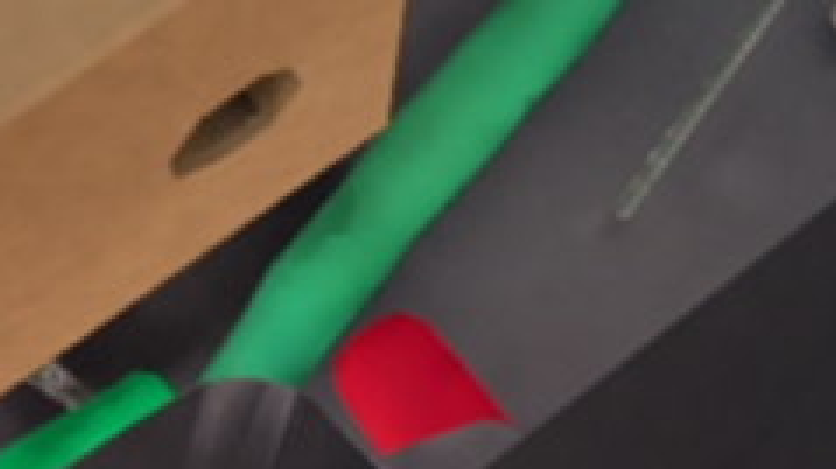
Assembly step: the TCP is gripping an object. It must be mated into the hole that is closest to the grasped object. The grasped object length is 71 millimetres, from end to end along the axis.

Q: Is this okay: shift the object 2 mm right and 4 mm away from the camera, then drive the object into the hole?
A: Not yet. Swing the object's rear end 6° away from the camera, pivoting on its leading end. Then make that move, and slide it straight in.
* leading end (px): (362, 333)
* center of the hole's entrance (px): (236, 122)
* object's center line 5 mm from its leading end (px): (417, 410)
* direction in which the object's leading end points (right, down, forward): [-0.54, -0.77, 0.34]
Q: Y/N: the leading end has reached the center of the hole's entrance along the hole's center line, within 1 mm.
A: no
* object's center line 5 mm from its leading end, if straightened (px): (421, 409)
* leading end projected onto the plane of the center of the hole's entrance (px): (199, 121)
